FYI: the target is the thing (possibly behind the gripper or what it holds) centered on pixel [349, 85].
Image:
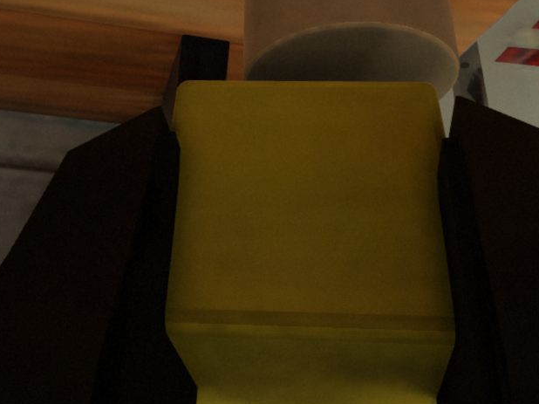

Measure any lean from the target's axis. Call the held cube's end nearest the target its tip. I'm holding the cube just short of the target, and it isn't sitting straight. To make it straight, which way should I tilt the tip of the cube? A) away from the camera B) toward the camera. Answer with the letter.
B

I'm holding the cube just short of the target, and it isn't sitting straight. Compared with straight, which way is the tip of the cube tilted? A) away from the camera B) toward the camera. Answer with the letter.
A

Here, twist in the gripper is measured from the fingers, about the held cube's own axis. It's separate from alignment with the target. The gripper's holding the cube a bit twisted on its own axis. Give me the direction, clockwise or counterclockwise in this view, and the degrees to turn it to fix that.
Counterclockwise, 5°

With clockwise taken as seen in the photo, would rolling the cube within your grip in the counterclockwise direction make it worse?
No

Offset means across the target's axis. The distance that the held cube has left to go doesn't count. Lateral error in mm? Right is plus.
-6.6 mm

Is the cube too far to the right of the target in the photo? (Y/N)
N
